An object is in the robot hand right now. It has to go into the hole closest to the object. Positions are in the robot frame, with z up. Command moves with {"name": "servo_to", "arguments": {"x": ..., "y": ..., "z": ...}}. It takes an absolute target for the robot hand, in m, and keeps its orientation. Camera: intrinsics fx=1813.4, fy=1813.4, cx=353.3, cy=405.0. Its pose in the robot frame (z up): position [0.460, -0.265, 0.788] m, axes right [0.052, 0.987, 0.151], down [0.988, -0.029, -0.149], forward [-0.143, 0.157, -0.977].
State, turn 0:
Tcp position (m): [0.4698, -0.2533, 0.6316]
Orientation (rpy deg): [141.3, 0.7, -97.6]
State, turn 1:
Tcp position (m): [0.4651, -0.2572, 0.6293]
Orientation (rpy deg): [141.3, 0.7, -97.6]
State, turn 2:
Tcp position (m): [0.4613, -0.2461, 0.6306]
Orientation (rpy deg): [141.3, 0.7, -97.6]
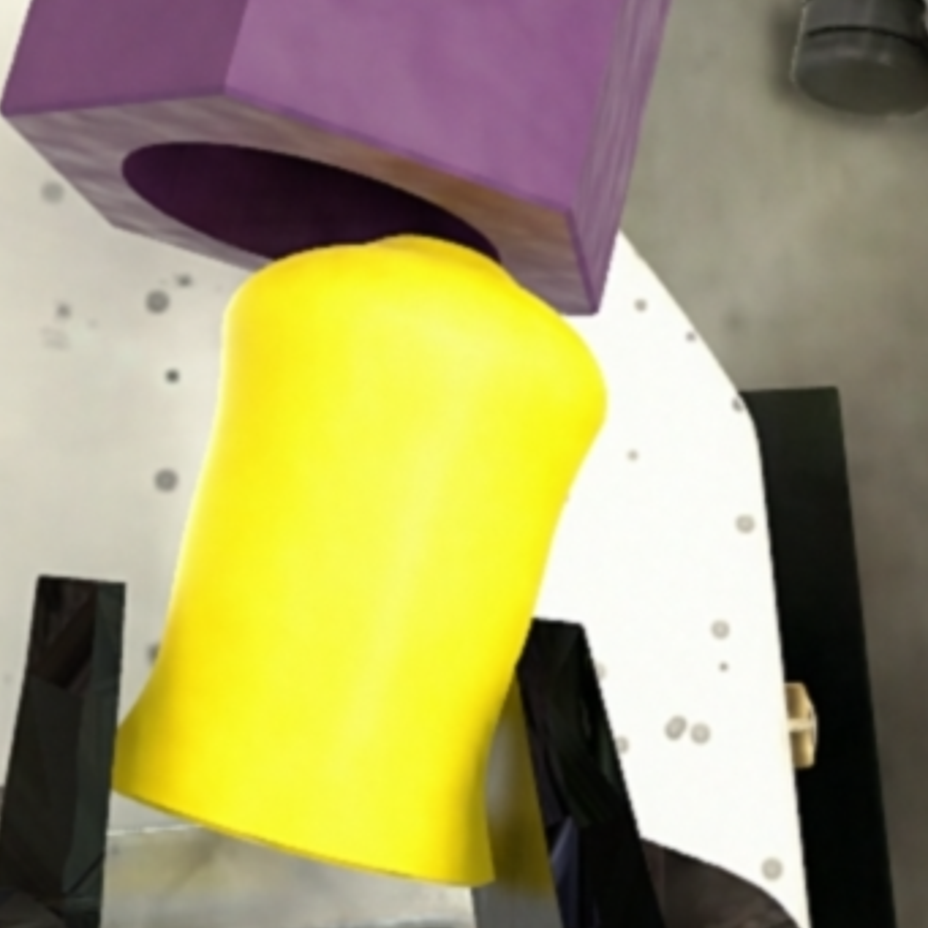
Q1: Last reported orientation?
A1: [141.3, 0.7, -97.6]
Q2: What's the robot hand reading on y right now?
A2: -0.2461 m
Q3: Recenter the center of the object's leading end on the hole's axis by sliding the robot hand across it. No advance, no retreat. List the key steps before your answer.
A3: Now at [0.4613, -0.2461, 0.6306]
Move by [-0.0033, -0.0106, -0.0105]
x: 0.4613 - 0.0033 = 0.4580
y: -0.2461 - 0.0106 = -0.2567
z: 0.6306 - 0.0105 = 0.6201
So: {"name": "servo_to", "arguments": {"x": 0.4580, "y": -0.2567, "z": 0.6201}}
